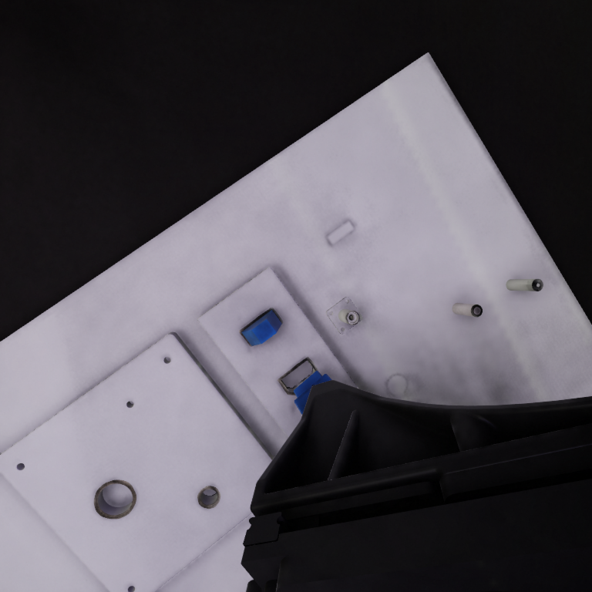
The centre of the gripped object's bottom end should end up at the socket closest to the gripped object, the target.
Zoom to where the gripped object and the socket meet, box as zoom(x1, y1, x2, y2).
zoom(260, 330, 360, 430)
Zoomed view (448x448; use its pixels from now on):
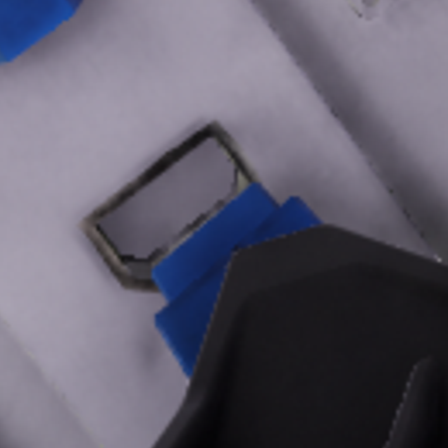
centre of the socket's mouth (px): (179, 213)
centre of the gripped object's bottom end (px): (221, 247)
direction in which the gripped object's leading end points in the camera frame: [-0.30, -0.22, 0.93]
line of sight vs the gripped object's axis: 33°
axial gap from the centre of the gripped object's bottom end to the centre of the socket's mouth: 17.7 mm
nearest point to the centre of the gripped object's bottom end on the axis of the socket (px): (206, 252)
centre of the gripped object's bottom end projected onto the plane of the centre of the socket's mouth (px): (193, 209)
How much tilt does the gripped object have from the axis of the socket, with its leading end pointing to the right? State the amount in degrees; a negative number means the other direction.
-8
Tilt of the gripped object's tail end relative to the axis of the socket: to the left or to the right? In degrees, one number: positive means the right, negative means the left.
+8
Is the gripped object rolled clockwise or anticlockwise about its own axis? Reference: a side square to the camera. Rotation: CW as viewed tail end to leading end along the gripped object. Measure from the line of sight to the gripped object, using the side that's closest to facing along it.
anticlockwise
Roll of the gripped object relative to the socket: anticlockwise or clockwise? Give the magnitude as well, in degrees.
anticlockwise, 4°
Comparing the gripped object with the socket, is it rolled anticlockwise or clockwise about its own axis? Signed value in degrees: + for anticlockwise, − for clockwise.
+4
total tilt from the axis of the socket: 13°
